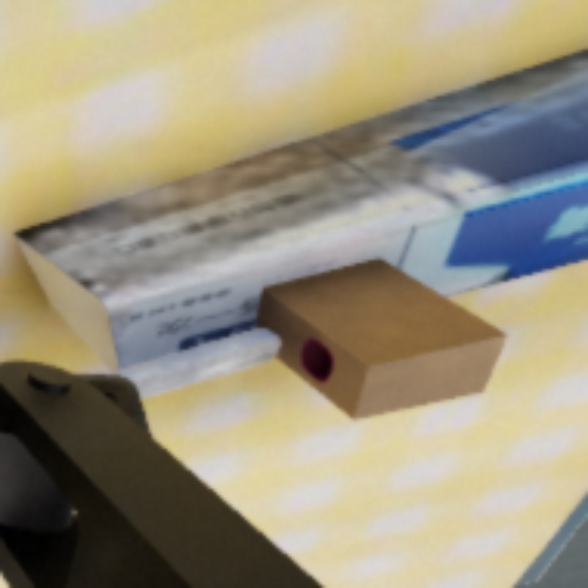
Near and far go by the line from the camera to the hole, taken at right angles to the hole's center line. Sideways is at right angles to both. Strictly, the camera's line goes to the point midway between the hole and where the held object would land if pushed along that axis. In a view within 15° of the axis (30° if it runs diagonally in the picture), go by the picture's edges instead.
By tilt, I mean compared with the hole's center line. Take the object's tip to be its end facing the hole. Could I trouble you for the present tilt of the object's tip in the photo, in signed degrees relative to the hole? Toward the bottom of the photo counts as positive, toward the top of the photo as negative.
-2°

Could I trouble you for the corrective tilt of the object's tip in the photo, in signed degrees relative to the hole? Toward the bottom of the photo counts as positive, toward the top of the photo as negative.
+2°

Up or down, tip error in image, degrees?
Up 2°

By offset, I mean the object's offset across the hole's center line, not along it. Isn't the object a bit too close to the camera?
No

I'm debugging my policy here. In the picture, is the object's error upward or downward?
Upward

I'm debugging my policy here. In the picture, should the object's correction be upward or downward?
Downward

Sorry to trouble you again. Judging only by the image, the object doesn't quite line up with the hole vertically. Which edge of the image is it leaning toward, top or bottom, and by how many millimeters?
Top, 8.6 mm
